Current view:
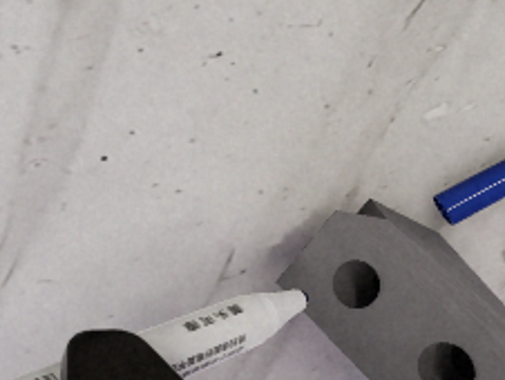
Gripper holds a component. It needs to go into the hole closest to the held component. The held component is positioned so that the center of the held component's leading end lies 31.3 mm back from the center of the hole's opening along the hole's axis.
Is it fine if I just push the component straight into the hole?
No. Swing the component's rear end 12° toward the top of the picture and 7° toward the viewer, pivoting on its leading end. Shift the component 3 mm toward the top of the picture and 1 mm toward the viewer. Then guide it straight in.
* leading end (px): [307, 296]
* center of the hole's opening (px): [355, 284]
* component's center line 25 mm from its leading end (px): [253, 318]
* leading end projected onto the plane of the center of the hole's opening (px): [352, 294]
